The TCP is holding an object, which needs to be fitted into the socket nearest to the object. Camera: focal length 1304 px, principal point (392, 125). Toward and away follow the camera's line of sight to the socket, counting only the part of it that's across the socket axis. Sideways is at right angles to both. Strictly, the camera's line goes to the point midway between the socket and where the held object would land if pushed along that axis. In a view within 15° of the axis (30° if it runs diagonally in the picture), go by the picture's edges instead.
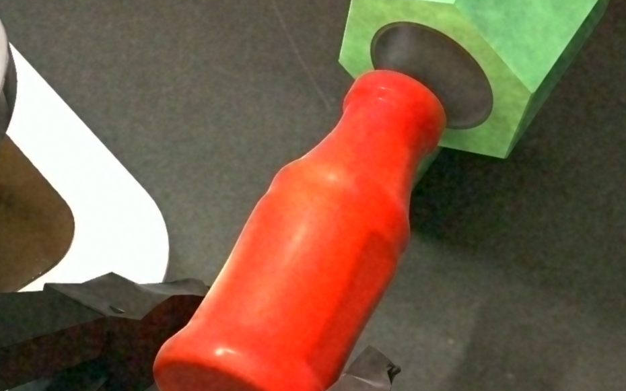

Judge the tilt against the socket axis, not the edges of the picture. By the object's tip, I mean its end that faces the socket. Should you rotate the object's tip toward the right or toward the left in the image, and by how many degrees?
Toward the right, 7°
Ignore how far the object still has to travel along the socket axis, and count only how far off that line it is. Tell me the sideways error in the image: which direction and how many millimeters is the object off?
Left, 1.5 mm
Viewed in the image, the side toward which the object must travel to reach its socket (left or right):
Right
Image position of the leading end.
(400, 104)
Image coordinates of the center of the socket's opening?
(430, 77)
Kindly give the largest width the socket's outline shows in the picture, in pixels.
130 px
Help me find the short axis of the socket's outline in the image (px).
77 px
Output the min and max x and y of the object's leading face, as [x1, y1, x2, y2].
[354, 66, 448, 139]
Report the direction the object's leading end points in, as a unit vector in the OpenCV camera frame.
[0.39, -0.71, 0.58]
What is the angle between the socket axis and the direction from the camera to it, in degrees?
54 deg
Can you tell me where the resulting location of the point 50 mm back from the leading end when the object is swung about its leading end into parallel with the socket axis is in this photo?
(265, 280)
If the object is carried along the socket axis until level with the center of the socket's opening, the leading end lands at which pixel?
(424, 73)
